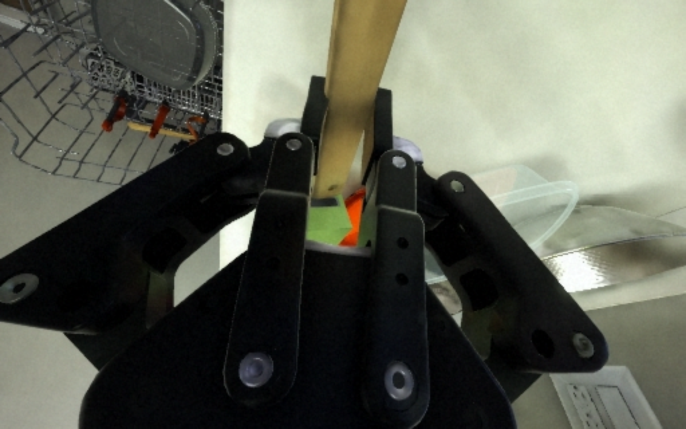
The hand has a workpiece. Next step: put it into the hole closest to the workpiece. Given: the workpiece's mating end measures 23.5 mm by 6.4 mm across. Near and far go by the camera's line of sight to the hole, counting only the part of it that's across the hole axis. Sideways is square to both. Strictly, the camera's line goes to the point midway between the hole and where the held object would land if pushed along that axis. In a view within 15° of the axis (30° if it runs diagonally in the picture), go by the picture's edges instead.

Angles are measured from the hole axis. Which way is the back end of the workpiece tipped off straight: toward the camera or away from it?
The back end is tipped toward the camera.

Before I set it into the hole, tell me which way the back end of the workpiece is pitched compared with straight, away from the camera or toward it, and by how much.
Toward the camera by 19°

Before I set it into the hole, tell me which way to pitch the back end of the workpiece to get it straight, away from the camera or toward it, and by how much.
Away from the camera by 19°

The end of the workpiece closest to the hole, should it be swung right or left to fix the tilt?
It should be swung left.
